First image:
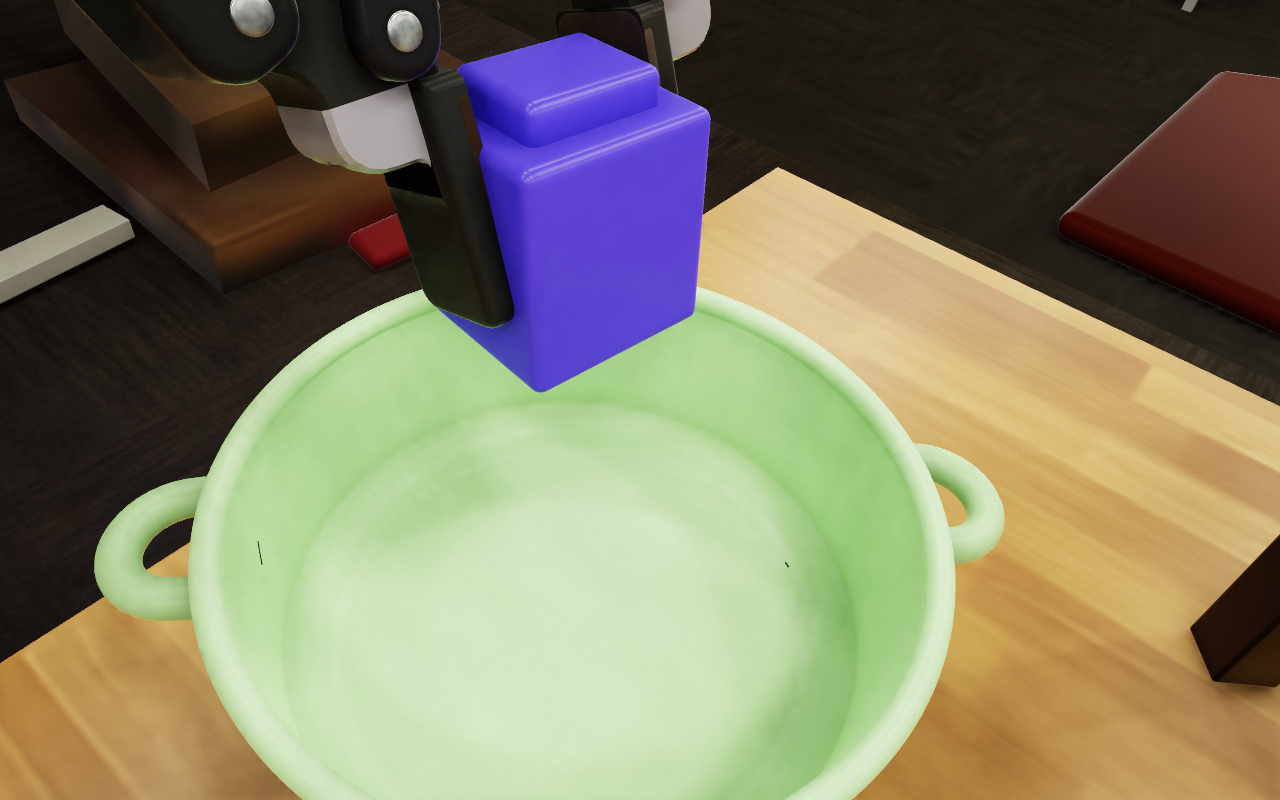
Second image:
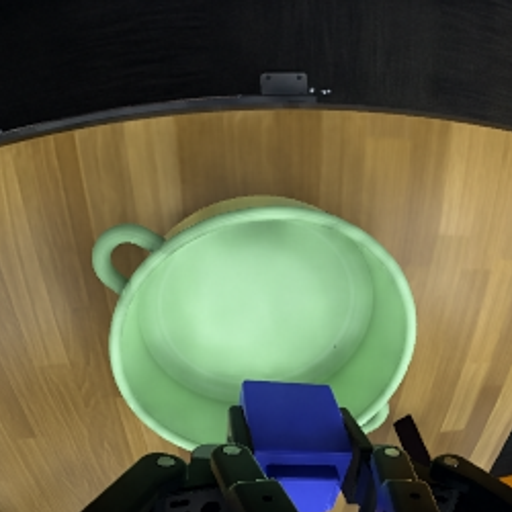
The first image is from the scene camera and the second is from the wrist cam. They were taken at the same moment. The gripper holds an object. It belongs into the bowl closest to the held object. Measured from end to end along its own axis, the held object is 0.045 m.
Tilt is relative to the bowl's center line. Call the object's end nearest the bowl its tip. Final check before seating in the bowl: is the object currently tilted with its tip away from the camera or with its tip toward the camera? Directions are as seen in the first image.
It is tilted with its tip 3.1° toward the camera.

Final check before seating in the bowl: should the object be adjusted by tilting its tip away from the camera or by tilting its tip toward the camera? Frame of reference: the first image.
It should be adjusted by tilting its tip 3.1° away from the camera.

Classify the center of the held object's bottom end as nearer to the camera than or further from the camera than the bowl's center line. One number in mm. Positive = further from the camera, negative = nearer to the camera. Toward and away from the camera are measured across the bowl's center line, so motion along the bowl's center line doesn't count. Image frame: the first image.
4.2

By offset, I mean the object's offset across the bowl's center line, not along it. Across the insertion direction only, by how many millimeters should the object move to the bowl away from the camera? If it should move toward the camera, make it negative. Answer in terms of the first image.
-4.2 mm

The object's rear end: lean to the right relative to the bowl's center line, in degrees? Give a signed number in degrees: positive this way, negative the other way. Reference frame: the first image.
-3.9

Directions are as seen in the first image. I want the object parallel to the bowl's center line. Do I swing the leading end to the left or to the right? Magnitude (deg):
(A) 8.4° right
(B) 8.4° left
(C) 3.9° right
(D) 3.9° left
D

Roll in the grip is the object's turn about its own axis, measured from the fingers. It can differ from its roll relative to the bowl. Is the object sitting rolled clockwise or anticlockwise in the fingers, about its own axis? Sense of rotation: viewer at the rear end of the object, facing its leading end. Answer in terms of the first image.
Clockwise
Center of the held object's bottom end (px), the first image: [566, 314]
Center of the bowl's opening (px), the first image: [587, 486]
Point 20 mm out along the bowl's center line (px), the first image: [592, 420]
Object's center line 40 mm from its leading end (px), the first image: [558, 100]
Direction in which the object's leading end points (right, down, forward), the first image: [-0.03, 0.75, 0.66]
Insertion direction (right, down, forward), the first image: [-0.09, 0.71, 0.70]
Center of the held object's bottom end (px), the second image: [280, 412]
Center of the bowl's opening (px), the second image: [268, 362]
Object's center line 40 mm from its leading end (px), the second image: [296, 485]
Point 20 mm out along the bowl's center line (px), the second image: [274, 388]
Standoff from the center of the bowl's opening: 42.9 mm
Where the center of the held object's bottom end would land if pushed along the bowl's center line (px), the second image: [266, 349]
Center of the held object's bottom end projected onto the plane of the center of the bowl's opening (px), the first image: [558, 469]
